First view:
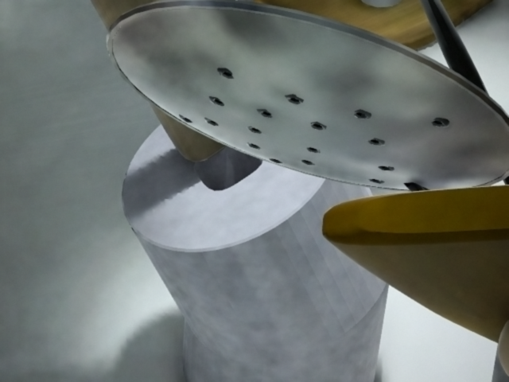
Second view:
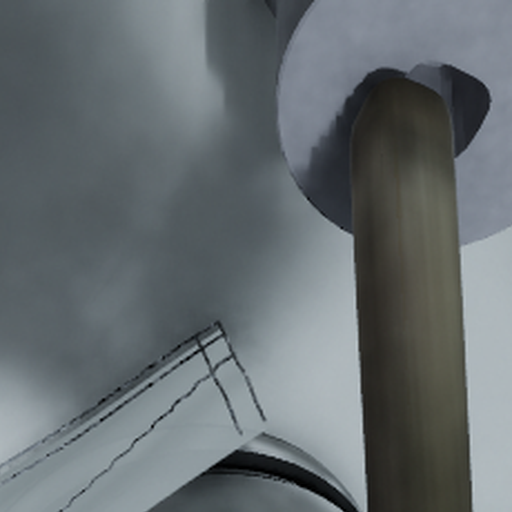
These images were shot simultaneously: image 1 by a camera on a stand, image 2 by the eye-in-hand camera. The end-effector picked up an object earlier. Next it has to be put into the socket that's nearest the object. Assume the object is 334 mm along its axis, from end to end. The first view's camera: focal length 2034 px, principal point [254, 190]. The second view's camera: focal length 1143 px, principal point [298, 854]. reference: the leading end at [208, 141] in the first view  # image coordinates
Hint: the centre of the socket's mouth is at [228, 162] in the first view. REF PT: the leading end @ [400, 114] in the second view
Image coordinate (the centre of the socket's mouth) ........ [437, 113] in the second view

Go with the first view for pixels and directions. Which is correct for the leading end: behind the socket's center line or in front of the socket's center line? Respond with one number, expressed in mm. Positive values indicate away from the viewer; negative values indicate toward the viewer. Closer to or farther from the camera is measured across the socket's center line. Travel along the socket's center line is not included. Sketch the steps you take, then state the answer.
The first view: leading end at [208, 141], socket at [228, 162]
The second view: leading end at [400, 114], socket at [437, 113]
Let g be the gap along the axis, d the offset away from the first view's camera, and s the offset to the right in the first view
s ≈ -2.4 mm
In the first view it looks 8.1 mm out along the axis: 0.77 g + 0.64 d = 8.1
In the second view it looks -0.8 mm out along the axis: 0.58 g - 0.55 d - 0.6 s = -0.8
Solving: g = 3.8 mm, d = 8.1 mm
Final answer: 8.1

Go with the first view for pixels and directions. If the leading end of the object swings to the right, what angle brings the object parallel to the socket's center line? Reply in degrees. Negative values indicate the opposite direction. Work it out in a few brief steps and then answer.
Leading end at [208, 141]
50 mm back along its center line: [140, 20]
If it were straight, that would be at [142, 17]
The difference has a component of 3.3 px to the left
At about 3.61 px/mm, that's 3.3 / 3.61 = 0.9 mm
Its rear end leans asin(0.9 / 50) = 1° that way, so its leading end points to the right
Final answer: -1
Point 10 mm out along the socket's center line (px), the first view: [216, 138]
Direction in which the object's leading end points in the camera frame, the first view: [0.36, 0.66, 0.66]
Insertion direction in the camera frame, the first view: [0.35, 0.67, 0.65]
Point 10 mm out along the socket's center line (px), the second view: [439, 146]
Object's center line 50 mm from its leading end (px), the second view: [407, 298]
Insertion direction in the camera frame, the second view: [0.00, -0.93, 0.37]
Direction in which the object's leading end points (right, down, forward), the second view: [0.00, -0.94, 0.35]
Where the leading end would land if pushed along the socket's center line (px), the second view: [399, 102]
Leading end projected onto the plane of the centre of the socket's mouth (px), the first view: [213, 150]

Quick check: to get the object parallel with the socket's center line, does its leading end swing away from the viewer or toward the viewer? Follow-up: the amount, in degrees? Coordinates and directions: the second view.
Away, 1 degree

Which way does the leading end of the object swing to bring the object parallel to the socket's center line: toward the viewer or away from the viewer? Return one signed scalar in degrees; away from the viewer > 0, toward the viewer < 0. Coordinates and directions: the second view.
1
